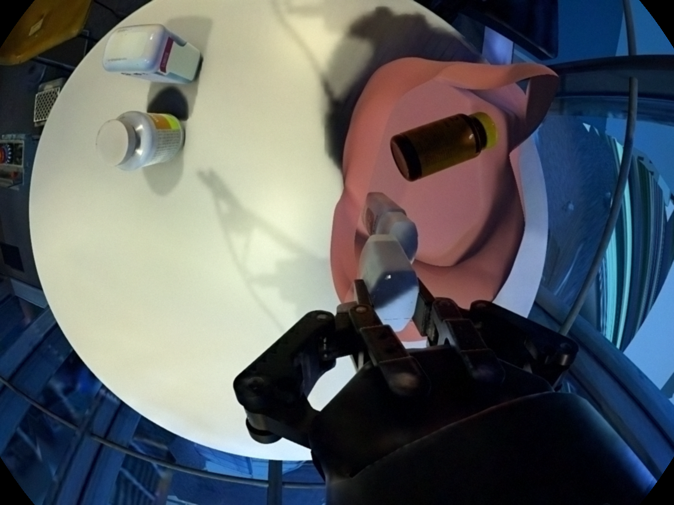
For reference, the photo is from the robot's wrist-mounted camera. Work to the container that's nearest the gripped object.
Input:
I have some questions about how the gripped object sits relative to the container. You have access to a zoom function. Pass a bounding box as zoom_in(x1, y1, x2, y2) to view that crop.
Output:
zoom_in(280, 170, 430, 320)
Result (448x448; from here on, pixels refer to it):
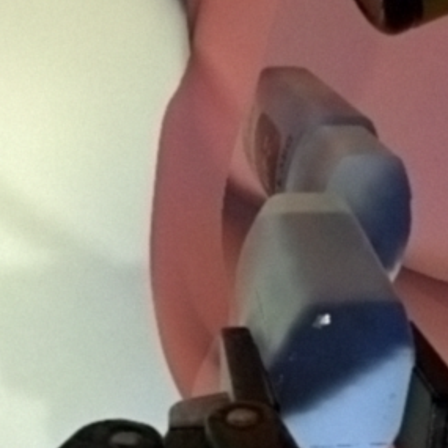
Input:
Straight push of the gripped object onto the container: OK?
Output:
No. Swing the gripped object's tail end 2.2 deg right and 5.4 deg up in the image, pivoting on its leading end. Shift the gripped object 20 mm right and 6 mm up in the image. Then slide it straight on.
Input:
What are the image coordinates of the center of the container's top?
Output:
(364, 230)
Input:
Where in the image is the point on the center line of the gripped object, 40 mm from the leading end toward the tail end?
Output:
(334, 390)
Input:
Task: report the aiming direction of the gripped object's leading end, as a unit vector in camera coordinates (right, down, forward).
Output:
[-0.04, -0.49, 0.87]
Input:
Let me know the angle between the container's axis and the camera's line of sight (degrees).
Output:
29.3 deg
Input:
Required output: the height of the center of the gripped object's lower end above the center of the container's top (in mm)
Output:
15 mm
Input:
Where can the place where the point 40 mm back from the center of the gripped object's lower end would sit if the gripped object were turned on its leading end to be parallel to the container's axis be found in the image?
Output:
(344, 373)
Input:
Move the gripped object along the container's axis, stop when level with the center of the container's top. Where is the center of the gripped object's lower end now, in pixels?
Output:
(284, 253)
